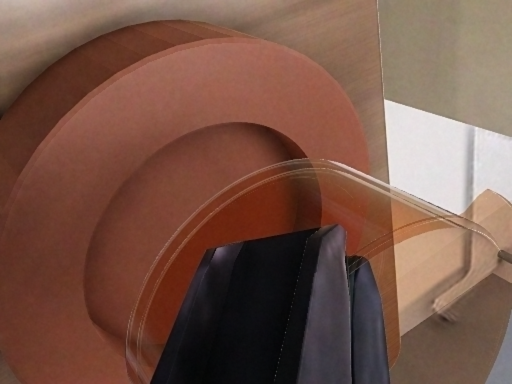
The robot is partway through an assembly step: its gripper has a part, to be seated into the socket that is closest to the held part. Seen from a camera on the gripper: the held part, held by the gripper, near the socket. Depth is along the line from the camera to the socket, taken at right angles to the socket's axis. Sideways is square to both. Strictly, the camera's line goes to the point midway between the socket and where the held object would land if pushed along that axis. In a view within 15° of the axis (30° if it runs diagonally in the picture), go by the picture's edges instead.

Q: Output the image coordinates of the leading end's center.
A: (269, 301)

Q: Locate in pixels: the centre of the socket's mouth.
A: (217, 252)

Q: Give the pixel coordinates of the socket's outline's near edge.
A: (129, 174)

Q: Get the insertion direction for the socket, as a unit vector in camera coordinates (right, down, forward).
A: [-0.56, -0.37, 0.74]

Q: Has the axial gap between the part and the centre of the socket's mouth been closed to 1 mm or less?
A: no

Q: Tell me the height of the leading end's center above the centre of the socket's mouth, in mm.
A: 34.7 mm

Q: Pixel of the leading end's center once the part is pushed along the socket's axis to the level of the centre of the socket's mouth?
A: (202, 241)

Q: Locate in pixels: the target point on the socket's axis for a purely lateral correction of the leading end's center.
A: (284, 312)

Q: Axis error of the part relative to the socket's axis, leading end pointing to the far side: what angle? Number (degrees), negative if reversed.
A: -0.9

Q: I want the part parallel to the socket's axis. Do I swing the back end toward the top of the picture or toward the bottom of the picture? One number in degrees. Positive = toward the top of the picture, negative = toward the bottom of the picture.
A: 0.7

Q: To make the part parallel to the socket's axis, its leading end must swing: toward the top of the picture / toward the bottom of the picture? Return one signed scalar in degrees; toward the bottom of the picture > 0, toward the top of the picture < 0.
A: 0.7

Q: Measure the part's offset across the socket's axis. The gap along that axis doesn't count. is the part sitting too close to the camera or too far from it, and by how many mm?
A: too close to the camera, 7.7 mm

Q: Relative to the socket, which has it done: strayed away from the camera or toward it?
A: toward
